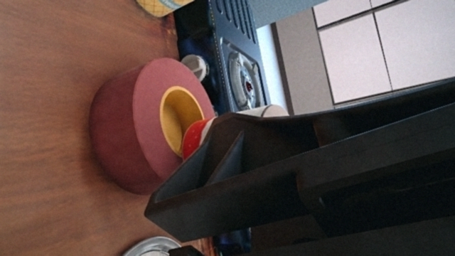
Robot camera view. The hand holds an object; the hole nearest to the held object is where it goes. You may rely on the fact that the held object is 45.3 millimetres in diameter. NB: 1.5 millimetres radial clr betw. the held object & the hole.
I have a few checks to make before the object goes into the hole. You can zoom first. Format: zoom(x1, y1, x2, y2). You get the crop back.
zoom(90, 36, 310, 256)
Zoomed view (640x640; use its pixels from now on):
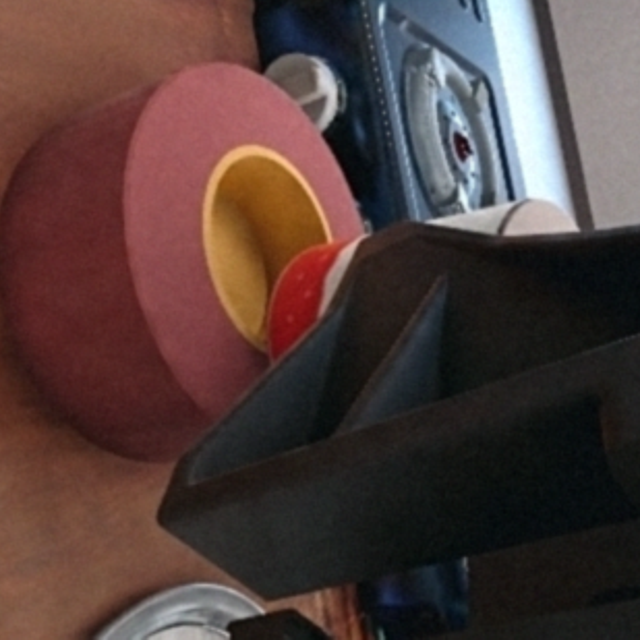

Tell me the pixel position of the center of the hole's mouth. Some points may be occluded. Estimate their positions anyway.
(279, 251)

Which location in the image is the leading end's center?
(335, 335)

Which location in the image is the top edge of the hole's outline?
(258, 155)

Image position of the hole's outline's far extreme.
(329, 246)

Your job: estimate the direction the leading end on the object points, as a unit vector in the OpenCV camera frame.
[-0.77, 0.14, 0.63]

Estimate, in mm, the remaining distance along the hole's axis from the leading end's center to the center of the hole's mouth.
6.4 mm

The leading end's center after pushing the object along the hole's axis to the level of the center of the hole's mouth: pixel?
(313, 339)

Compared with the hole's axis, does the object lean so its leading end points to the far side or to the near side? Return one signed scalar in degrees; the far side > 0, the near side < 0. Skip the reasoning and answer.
+14

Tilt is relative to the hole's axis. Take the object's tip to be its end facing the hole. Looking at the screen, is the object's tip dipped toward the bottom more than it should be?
No

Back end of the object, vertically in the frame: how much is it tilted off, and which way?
2°, down

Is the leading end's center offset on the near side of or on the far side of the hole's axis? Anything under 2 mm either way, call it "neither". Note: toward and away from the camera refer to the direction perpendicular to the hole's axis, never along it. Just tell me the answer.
Far side
